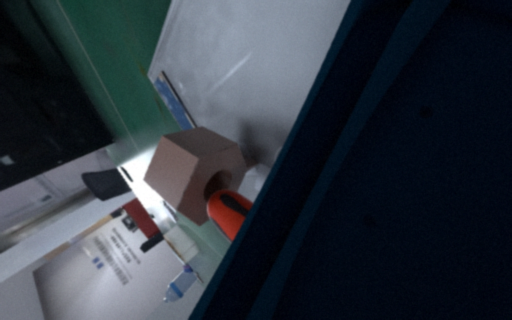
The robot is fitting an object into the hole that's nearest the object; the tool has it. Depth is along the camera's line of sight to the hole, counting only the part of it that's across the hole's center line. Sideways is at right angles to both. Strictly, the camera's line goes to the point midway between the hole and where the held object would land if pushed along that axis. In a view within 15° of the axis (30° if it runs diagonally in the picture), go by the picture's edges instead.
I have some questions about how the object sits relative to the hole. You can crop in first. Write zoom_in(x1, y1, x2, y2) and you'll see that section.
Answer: zoom_in(160, 140, 260, 240)
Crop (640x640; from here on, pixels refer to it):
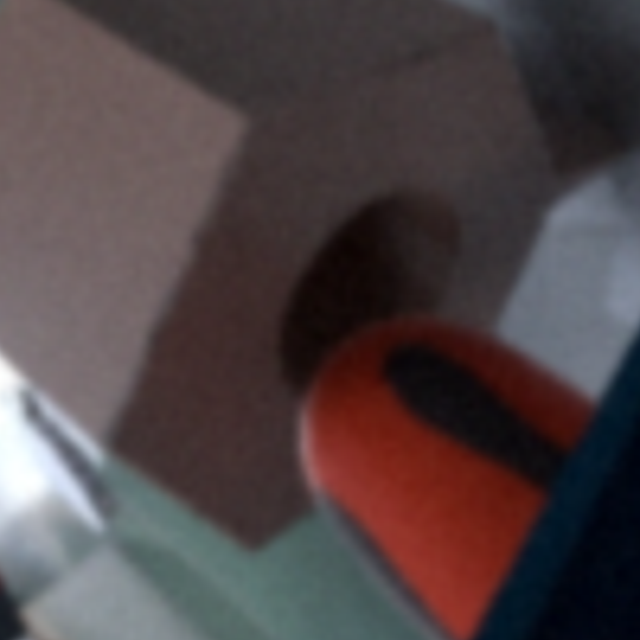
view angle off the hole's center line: 57°
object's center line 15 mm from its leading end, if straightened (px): [453, 449]
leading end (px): [352, 375]
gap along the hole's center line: 4.2 mm
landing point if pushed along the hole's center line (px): [326, 356]
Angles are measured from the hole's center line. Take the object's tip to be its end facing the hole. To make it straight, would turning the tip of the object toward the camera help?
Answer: Yes
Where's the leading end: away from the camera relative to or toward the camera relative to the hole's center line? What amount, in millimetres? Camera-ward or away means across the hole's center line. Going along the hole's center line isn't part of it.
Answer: toward, 0.6 mm
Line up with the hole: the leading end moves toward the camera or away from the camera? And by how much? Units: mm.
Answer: away, 0.6 mm
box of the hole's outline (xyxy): [278, 186, 460, 402]
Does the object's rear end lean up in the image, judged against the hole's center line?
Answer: no
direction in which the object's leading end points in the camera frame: [-0.73, -0.40, 0.55]
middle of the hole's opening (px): [375, 295]
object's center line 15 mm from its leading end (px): [443, 451]
